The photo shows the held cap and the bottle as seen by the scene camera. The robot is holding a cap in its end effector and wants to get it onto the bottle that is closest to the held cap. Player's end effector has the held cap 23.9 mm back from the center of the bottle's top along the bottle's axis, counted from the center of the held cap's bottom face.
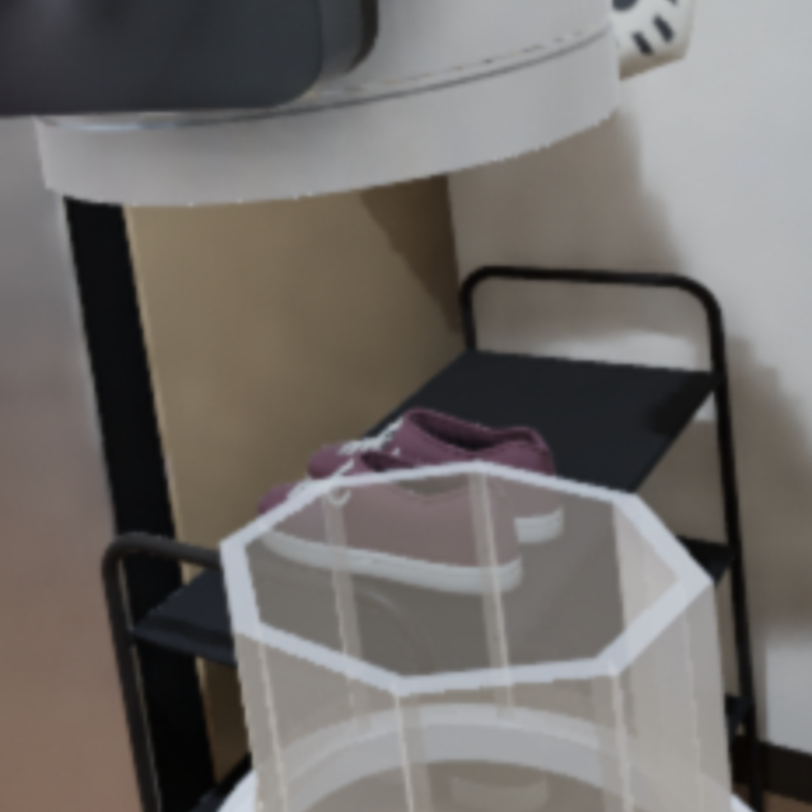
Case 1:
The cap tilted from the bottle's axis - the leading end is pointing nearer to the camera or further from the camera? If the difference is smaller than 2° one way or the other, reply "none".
none

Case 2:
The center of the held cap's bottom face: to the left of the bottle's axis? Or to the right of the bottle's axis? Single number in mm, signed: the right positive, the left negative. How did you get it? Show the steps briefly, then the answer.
Leading end at (316, 133), bottle at (444, 559)
Gap along the axis ≈ 23.9 mm
Pushed straight on, it lands at (369, 528)
Its miss has a component of 70.3 px to the left
Scale that way ≈ 18.26 px/mm
Offset = 70.3 / 18.26 = 3.8 mm
=> -3.8

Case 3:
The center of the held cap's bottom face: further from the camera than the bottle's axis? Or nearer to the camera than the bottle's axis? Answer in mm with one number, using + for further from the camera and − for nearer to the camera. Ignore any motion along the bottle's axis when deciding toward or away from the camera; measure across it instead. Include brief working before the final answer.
Leading end at (316, 133), bottle at (444, 559)
Gap along the axis ≈ 23.9 mm
Pushed straight on, it lands at (369, 528)
Its miss has a component of 34.7 px further from the camera
Scale that way ≈ 8.49 px/mm
Offset = 34.7 / 8.49 = 4.1 mm
=> 4.1
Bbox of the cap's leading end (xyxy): [45, 74, 620, 212]
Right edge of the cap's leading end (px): (619, 93)
